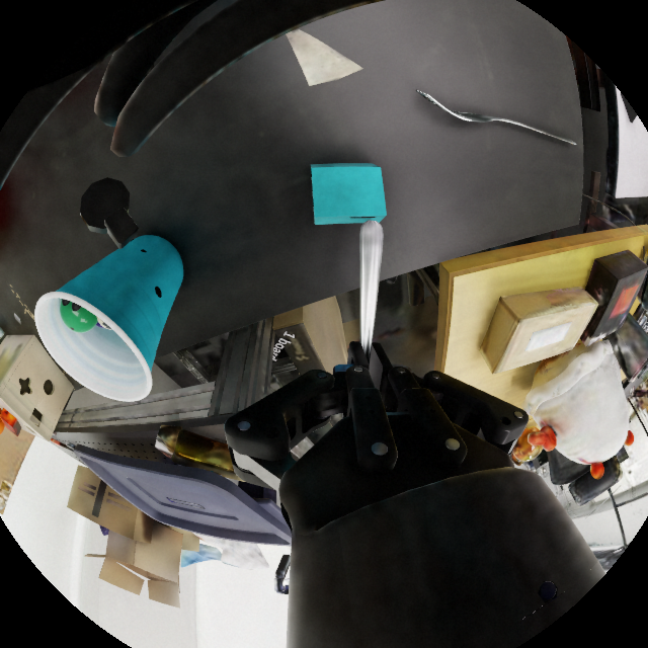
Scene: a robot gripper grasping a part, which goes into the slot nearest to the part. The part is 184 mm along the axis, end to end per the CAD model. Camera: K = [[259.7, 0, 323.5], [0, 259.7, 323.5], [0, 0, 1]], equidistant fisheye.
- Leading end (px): (371, 220)
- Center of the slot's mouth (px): (362, 217)
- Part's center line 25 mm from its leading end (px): (371, 259)
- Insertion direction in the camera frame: [-0.07, -0.99, -0.13]
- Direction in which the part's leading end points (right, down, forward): [0.03, -0.99, -0.17]
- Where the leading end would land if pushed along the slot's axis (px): (371, 216)
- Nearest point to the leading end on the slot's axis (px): (362, 221)
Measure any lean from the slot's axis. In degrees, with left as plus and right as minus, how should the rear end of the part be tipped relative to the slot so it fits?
-5.9°
